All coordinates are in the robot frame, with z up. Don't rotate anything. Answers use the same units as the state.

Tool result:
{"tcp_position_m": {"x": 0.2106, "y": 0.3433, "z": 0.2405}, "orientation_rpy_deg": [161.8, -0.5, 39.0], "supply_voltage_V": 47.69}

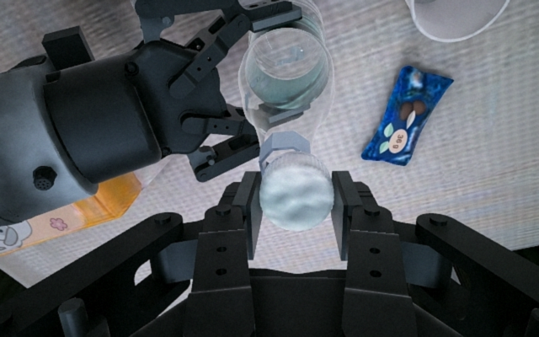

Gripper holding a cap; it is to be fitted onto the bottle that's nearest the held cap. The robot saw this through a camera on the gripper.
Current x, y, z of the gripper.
{"x": 0.2106, "y": 0.3433, "z": 0.2405}
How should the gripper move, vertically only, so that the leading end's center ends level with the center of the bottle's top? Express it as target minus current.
{"x": 0.0000, "y": 0.0000, "z": -0.0082}
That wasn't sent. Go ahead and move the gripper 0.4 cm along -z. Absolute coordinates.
{"x": 0.2106, "y": 0.3433, "z": 0.2365}
